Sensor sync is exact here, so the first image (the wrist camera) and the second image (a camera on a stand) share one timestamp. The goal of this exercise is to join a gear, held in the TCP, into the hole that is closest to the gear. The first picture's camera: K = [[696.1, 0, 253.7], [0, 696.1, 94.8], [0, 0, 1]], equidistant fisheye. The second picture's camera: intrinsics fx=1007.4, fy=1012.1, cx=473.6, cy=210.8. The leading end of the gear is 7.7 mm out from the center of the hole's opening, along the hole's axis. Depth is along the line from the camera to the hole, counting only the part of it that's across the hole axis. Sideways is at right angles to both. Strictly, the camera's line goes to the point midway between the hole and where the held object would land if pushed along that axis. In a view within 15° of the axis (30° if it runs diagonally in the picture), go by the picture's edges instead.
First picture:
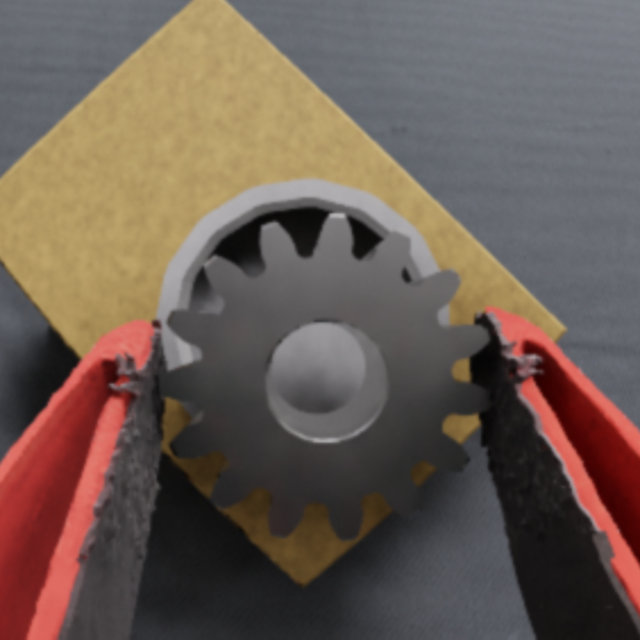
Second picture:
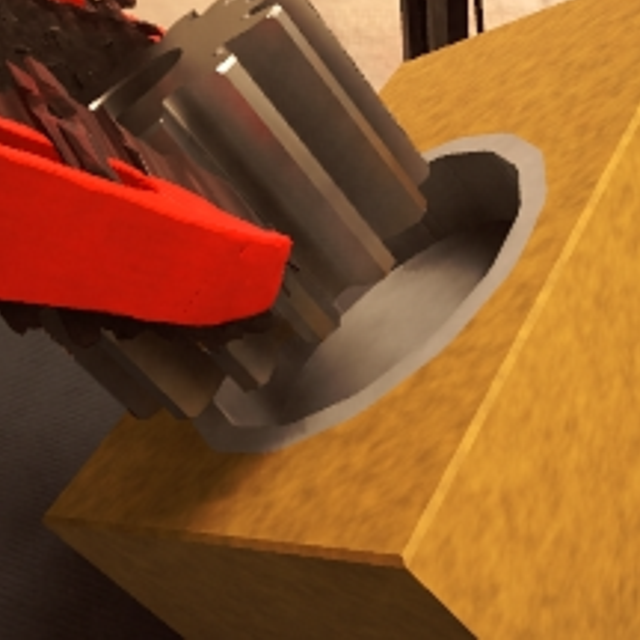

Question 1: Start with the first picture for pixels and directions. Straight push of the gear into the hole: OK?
Not yet. Move the gear 2.3 mm left and 6.8 mm up in the image. Then push it straight in.
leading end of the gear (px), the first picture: (318,368)
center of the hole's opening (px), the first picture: (303,324)
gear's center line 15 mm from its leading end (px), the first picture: (322,375)
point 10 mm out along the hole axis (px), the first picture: (303,326)
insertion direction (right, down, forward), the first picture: [0.07, 0.30, 0.95]
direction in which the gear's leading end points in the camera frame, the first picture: [0.05, 0.32, 0.95]
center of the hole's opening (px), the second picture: (362,276)
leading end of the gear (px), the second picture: (275,273)
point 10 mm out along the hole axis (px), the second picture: (309,215)
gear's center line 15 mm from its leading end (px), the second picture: (188,174)
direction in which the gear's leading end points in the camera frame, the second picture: [0.53, 0.73, 0.44]
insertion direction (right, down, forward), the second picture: [0.55, 0.72, 0.42]
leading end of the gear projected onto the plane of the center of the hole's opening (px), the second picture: (318,320)
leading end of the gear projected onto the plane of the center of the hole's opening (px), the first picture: (317,364)
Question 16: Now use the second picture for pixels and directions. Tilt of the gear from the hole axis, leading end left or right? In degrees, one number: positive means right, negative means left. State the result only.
-1
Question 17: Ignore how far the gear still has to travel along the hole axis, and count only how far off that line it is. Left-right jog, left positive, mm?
-7.2 mm
